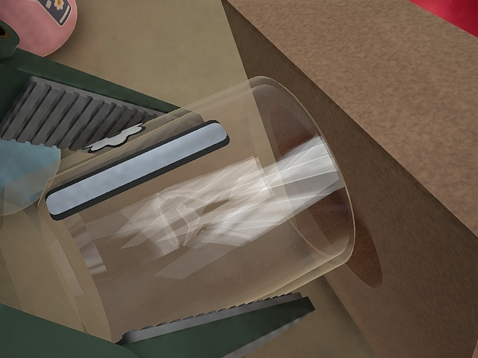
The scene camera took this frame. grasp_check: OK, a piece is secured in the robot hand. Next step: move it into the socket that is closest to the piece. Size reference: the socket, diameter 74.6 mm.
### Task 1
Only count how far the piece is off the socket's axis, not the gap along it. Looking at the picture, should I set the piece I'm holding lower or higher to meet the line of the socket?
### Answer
lower

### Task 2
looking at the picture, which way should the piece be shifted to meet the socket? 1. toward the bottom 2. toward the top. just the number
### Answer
1

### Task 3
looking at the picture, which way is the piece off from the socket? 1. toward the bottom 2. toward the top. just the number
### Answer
2

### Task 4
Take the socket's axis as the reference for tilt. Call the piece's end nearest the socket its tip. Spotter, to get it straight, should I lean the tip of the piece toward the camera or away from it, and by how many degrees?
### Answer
Toward the camera, 10°

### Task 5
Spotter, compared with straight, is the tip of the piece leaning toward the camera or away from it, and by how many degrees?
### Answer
Away from the camera, 10°

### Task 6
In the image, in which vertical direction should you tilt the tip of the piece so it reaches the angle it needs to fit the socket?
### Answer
Up

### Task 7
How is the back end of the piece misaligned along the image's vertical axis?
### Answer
Tilted up

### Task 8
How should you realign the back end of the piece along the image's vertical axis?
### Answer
Tilt it down

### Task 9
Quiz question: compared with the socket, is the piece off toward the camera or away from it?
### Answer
Toward it

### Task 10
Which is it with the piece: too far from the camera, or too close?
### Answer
Too close to the camera, 11.4 mm.
